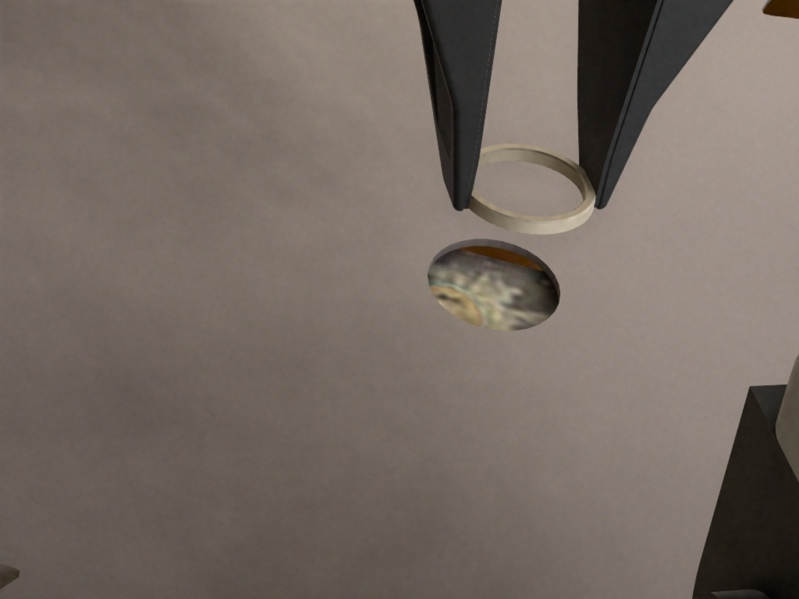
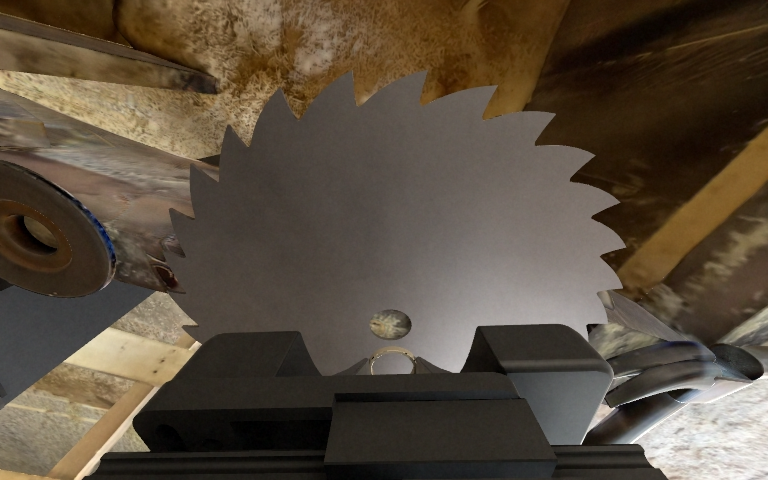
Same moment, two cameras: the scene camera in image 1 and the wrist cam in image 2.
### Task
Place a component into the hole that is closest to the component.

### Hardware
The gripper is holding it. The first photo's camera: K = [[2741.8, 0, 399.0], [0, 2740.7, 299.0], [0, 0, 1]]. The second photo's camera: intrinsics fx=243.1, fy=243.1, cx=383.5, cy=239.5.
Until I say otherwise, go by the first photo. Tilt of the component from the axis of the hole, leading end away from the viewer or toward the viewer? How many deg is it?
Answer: 6 degrees toward
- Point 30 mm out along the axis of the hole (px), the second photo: (391, 363)
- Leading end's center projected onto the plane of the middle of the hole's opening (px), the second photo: (391, 328)
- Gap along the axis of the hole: 29.4 mm
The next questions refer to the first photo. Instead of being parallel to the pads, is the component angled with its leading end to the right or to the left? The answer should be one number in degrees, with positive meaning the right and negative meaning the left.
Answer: 0
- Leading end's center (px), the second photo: (392, 365)
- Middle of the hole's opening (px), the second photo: (390, 325)
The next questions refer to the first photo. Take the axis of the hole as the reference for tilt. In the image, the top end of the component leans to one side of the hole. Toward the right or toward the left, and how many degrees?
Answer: Toward the left, 2°
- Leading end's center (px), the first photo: (525, 194)
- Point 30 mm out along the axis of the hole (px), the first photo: (519, 184)
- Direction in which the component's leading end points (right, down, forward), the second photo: [0.01, -0.35, 0.94]
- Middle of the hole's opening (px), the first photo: (494, 284)
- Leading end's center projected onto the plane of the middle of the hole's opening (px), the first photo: (500, 292)
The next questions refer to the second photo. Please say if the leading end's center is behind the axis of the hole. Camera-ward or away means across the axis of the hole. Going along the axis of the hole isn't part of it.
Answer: Yes
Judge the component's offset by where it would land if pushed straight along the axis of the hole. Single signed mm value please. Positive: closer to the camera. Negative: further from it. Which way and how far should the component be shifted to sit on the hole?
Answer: 2.7
